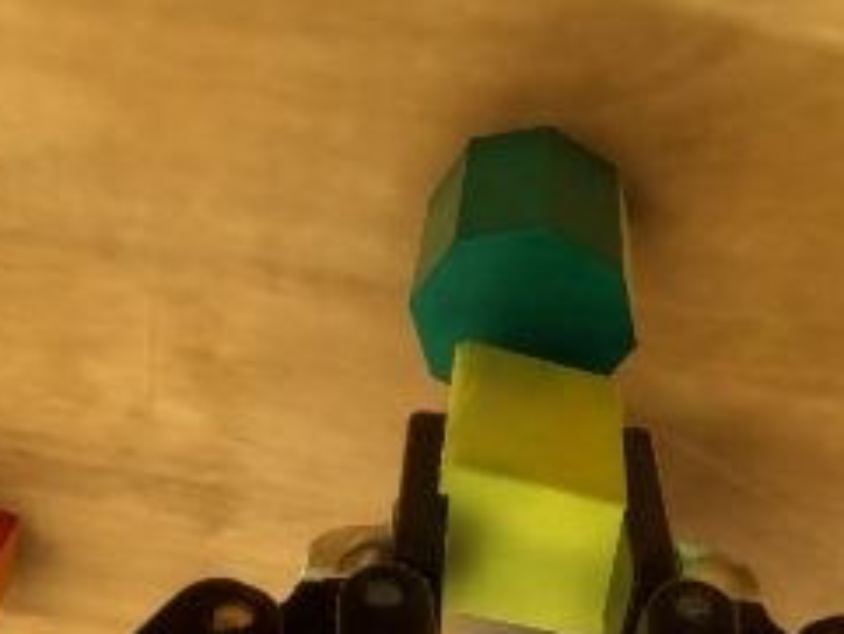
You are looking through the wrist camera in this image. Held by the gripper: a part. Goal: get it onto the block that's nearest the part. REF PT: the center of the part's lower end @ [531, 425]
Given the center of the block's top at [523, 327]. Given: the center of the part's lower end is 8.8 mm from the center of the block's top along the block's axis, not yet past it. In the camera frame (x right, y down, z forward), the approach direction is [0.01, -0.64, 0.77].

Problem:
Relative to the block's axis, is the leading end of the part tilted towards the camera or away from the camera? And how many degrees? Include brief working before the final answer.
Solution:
Leading end at [531, 425]
30 mm back along its center line: [529, 541]
If it were straight, that would be at [525, 550]
The difference has a component of 9.0 px towards the camera
At about 4.54 px/mm, that's 9.0 / 4.54 = 2.0 mm
Its back end leans asin(2.0 / 30) = 4° that way, so its leading end points away from the camera
Answer: 4 degrees away
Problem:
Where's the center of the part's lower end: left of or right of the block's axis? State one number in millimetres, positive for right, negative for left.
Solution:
+2.3
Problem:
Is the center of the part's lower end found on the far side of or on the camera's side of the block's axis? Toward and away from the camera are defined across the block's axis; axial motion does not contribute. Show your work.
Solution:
Leading end at [531, 425], block at [523, 327]
Gap along the axis ≈ 8.8 mm
Pushed straight on, it lands at [533, 393]
Its miss has a component of 65.6 px away from the camera
Scale that way ≈ 4.54 px/mm
Offset = 65.6 / 4.54 = 14.4 mm
Answer: Far side
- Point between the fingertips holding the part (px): [526, 462]
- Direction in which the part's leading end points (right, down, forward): [-0.01, -0.59, 0.81]
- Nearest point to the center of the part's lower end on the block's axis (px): [521, 358]
